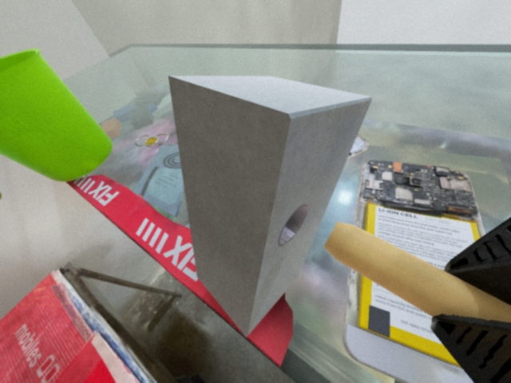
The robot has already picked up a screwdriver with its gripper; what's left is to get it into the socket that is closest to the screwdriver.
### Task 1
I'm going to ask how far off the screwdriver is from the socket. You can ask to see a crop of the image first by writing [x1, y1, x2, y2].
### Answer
[200, 83, 500, 383]
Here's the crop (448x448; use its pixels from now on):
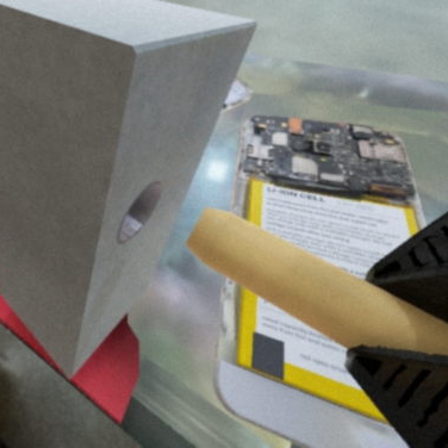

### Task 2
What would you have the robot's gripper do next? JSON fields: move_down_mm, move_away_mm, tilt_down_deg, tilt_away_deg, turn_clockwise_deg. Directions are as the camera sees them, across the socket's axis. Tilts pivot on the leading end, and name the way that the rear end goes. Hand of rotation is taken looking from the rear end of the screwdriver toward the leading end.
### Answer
{"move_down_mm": 4.7, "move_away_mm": -0.9, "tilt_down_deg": 4, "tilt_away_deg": -7, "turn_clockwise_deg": 0}

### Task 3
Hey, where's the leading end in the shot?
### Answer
[195, 225]

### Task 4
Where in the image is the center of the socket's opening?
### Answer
[140, 212]

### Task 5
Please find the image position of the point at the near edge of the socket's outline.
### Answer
[131, 207]

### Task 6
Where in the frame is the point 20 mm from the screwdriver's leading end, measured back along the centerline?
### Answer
[289, 277]

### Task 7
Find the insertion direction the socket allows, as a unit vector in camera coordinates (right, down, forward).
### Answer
[-0.72, -0.46, 0.52]

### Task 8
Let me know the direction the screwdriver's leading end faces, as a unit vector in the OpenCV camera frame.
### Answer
[-0.80, -0.44, 0.41]

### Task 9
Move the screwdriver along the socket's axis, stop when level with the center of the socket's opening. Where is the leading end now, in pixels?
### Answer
[151, 198]

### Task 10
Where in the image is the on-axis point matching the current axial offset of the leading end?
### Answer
[184, 242]
